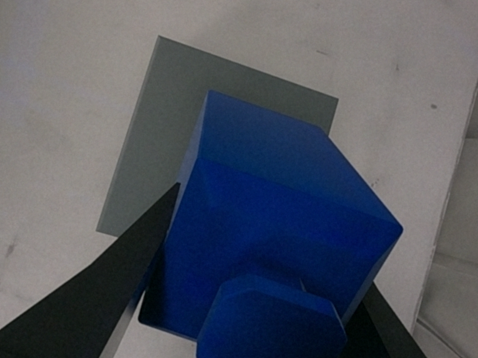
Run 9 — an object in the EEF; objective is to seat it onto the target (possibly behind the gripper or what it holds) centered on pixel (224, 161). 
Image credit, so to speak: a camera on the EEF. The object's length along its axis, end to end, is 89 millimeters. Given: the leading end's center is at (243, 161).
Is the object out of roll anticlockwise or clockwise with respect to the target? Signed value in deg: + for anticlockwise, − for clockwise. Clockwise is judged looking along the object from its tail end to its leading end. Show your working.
Across its leading end, its midline runs from (189, 143) to (297, 180)
Matched to the target, that would run from (189, 143) to (297, 179)
So it's rolled about 0°
Answer: 0
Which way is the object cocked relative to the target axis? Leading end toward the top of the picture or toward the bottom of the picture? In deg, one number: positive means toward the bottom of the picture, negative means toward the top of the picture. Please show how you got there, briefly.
Leading end at (243, 161)
50 mm back along its center line: (252, 231)
If it were straight, that would be at (301, 168)
The difference has a component of 69.5 px toward the bottom of the picture
At about 3.77 px/mm, that's 69.5 / 3.77 = 18.4 mm
Its tail end leans asin(18.4 / 50) = 22° that way, so its leading end points toward the top of the picture
Answer: -22
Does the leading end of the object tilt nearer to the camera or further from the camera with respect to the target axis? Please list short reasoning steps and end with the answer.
Leading end at (243, 161)
50 mm back along its center line: (252, 231)
If it were straight, that would be at (301, 168)
The difference has a component of 34.4 px nearer to the camera
At about 3.58 px/mm, that's 34.4 / 3.58 = 9.6 mm
Its tail end leans asin(9.6 / 50) = 11° that way, so its leading end points further from the camera
Answer: Further
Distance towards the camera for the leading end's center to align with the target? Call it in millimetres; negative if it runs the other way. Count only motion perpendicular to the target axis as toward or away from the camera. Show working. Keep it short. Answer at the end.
Leading end at (243, 161), target at (224, 161)
Gap along the axis ≈ 23.5 mm
Pushed straight on, it lands at (227, 159)
Its miss has a component of 3.0 px further from the camera
Scale that way ≈ 2.16 px/mm
Offset = 3.0 / 2.16 = 1.4 mm
Answer: 1.4
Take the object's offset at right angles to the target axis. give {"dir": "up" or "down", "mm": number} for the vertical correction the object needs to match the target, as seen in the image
{"dir": "down", "mm": 1.1}
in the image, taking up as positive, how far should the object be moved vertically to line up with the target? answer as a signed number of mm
-1.1 mm
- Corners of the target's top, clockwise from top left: (158, 33), (340, 98), (288, 285), (94, 232)
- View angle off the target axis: 15°
